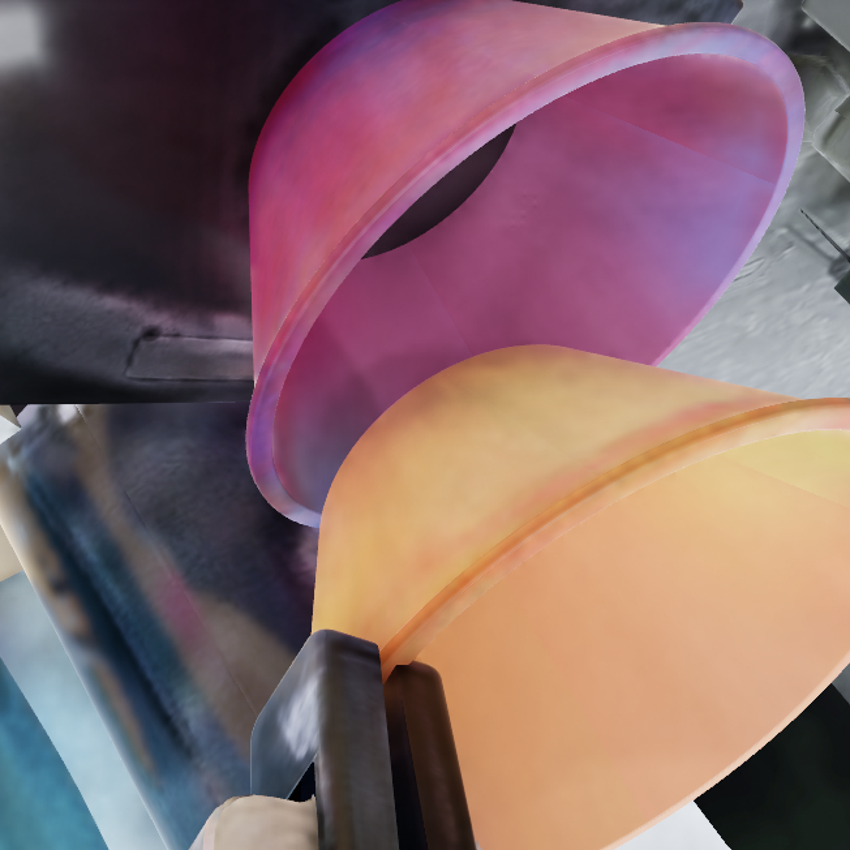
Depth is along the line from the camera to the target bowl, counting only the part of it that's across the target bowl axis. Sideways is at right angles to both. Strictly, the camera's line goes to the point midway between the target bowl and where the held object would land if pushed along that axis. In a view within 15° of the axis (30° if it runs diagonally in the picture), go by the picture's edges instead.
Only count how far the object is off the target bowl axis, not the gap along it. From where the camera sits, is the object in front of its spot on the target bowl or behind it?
behind

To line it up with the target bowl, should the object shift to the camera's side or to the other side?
the camera's side

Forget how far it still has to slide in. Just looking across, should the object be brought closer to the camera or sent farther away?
closer

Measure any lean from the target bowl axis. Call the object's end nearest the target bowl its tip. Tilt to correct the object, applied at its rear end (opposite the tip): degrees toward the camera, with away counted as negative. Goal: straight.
-15°

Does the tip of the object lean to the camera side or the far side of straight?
It leans to the far side, by 15°.

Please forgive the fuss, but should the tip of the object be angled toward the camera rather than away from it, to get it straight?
Yes

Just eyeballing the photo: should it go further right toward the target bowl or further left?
It should go further right.

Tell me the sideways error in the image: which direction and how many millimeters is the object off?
Left, 28 mm
